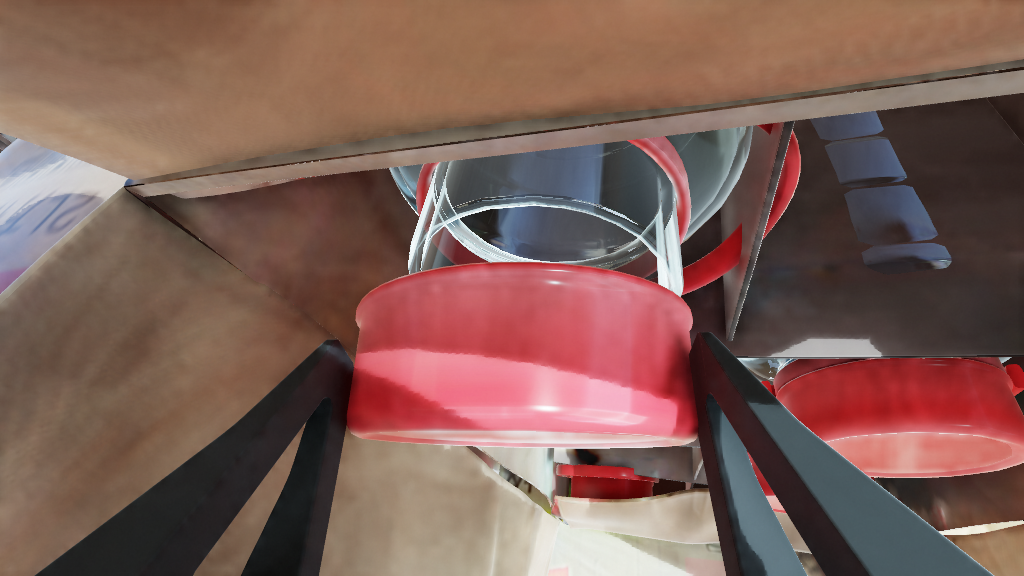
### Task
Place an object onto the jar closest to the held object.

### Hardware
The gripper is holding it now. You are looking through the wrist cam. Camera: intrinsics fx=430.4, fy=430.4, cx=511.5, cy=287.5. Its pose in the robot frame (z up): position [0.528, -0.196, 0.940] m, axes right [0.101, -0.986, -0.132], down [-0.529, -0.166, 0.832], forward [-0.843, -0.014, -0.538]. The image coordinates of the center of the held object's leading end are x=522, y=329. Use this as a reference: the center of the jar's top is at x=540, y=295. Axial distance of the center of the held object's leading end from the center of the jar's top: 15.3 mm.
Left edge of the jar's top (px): x=408, y=278
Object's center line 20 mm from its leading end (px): x=521, y=387
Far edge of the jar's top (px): x=531, y=351
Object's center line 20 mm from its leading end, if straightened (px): x=515, y=384
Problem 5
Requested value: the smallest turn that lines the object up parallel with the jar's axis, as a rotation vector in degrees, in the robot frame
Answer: [-7, 10, 0]
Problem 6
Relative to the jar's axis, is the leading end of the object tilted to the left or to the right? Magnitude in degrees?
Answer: Left, 6.5 degrees
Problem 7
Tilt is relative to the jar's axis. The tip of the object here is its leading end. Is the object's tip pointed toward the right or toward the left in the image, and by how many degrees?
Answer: Toward the left, 6.5°
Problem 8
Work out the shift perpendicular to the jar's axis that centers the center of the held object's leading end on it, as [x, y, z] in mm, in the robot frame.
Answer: [-0.4, -4.8, 0.0]
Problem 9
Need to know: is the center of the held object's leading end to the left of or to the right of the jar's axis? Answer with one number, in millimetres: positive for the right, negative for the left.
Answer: -4.7
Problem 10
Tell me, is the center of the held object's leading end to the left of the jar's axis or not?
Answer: Yes
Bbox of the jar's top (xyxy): [408, 200, 682, 352]
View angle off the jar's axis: 57.9 degrees
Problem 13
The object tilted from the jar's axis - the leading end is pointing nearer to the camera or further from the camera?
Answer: Nearer
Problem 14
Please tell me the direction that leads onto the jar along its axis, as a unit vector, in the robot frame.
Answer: [0.00, 0.00, -1.00]
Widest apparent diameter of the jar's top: 275 px
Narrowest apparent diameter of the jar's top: 151 px
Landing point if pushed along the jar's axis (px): x=527, y=292
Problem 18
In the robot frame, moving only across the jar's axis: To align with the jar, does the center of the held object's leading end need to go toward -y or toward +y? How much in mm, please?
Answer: -y, 4.8 mm
